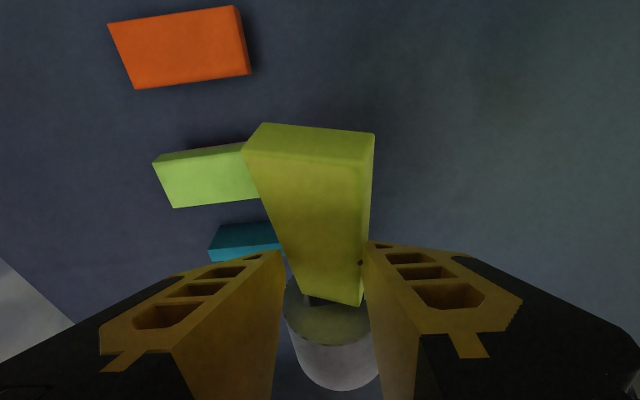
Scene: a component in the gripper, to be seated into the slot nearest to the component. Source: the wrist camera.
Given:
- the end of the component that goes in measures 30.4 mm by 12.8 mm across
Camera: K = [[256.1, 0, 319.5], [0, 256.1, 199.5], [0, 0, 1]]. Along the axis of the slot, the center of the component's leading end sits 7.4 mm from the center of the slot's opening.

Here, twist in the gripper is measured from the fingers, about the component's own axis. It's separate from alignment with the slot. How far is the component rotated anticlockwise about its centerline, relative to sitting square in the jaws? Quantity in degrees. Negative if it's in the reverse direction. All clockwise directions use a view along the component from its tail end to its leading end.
-19
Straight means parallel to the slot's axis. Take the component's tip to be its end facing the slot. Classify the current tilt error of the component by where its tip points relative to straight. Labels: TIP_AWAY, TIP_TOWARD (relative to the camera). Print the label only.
TIP_AWAY
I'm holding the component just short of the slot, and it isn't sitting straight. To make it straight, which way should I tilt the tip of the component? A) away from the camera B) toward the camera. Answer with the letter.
B
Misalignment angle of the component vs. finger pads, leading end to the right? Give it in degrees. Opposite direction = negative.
0
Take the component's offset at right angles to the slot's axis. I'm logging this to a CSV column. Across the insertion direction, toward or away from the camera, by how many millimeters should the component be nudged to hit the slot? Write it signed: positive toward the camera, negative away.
-4
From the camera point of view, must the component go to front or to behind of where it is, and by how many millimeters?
To behind, 4 mm
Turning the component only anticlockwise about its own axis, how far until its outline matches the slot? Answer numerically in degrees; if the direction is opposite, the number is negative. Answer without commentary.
20
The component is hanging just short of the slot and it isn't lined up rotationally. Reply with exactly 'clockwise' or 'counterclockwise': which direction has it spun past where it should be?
clockwise
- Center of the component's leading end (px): (333, 289)
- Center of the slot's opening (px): (334, 292)
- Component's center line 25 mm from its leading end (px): (329, 268)
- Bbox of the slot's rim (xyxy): [302, 278, 365, 307]
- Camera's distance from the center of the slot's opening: 14.7 cm
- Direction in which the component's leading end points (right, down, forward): [0.11, 0.64, 0.76]
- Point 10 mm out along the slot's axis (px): (332, 279)
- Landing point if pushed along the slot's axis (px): (334, 299)
